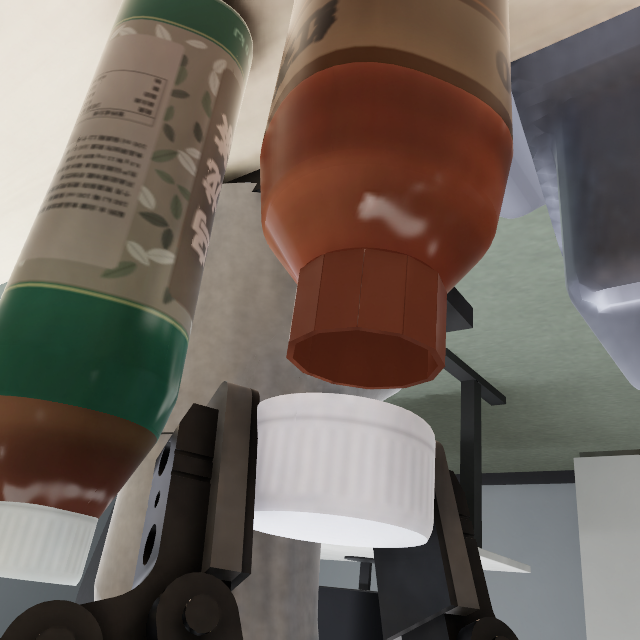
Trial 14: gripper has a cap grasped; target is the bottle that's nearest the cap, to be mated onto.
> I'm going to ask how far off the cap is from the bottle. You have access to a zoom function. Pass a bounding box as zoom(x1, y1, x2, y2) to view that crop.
zoom(160, 250, 500, 590)
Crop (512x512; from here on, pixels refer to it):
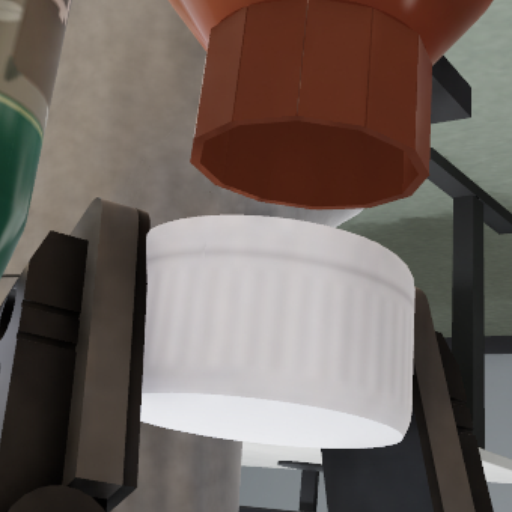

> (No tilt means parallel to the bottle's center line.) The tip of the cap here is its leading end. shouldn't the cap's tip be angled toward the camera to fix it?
yes

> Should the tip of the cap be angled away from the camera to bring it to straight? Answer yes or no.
no
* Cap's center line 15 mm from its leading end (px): (259, 376)

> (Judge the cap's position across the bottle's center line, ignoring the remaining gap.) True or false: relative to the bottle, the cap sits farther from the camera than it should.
True

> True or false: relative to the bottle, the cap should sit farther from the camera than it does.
False
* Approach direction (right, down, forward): [0.11, -0.89, 0.44]
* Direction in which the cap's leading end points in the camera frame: [0.11, -0.88, 0.46]
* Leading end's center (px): (270, 264)
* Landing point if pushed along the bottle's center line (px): (279, 176)
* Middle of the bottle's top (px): (306, 168)
